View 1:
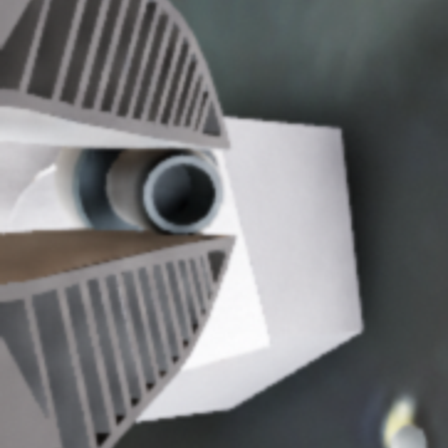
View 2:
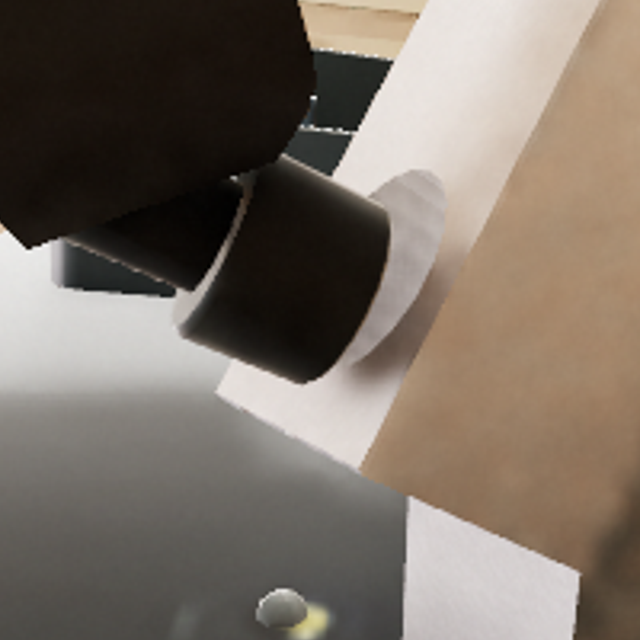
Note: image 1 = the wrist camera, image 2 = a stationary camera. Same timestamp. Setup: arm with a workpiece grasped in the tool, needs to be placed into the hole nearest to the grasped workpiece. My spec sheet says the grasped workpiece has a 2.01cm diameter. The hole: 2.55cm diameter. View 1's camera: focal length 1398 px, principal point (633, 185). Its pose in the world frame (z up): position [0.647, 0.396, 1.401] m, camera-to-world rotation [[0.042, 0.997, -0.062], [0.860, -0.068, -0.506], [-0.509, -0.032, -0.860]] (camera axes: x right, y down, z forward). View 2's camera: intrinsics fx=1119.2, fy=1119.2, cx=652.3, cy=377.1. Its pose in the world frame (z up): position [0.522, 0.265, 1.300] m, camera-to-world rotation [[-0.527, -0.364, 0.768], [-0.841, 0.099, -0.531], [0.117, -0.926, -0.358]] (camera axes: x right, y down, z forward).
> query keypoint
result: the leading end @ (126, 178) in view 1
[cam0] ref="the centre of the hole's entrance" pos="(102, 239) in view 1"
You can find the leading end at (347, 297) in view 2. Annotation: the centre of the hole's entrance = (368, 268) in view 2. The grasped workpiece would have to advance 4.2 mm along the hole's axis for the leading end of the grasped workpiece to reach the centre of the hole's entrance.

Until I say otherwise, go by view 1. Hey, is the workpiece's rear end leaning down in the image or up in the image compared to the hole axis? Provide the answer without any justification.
down
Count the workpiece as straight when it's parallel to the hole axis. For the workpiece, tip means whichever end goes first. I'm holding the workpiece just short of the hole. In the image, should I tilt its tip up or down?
Down
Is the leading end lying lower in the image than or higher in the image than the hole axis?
higher
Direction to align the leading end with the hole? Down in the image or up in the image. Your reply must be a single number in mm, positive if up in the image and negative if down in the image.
-8.7
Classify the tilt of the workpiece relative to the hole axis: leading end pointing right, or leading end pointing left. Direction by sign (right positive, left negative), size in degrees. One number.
-6
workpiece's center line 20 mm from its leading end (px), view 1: (161, 188)
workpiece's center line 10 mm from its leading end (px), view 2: (254, 255)
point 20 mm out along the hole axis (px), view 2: (206, 172)
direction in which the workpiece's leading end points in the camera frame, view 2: [0.77, 0.38, 0.52]
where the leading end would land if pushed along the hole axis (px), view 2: (380, 316)
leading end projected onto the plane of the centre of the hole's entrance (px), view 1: (122, 180)
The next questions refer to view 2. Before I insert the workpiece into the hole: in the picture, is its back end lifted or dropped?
Dropped
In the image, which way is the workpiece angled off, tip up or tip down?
Tip up
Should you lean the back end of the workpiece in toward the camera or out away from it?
toward
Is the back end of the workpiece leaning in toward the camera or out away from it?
away
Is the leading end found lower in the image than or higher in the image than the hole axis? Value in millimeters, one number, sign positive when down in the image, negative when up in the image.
3.9
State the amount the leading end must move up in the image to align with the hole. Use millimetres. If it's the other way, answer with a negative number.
3.9
